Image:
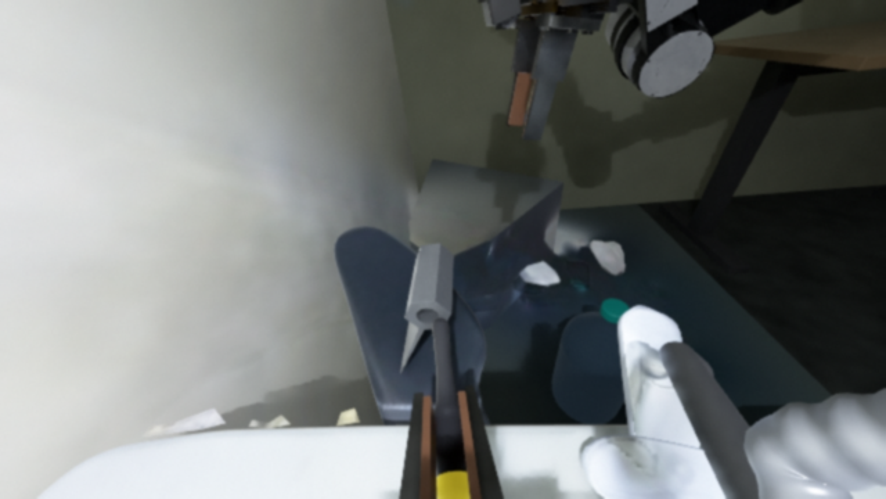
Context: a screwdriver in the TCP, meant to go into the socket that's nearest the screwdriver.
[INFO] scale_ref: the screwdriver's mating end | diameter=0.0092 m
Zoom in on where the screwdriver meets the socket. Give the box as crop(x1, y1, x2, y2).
crop(370, 260, 510, 400)
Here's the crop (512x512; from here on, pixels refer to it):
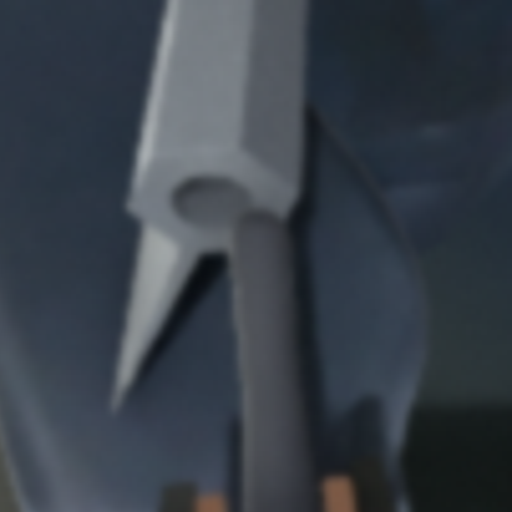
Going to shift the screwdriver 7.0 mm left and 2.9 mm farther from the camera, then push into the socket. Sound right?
Not yet. Tilt the screwdriver's back end 7 degrees left, pivoting on its leading end. Then make that move, and slide it straight in.
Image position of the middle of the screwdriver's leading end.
[258, 218]
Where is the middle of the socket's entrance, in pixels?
[212, 203]
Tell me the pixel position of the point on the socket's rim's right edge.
[255, 207]
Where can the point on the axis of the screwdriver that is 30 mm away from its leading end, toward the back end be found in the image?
[273, 409]
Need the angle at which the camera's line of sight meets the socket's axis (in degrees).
51 degrees
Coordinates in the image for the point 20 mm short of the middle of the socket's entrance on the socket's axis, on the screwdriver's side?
[199, 317]
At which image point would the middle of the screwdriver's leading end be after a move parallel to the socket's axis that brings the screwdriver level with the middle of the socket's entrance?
[259, 195]
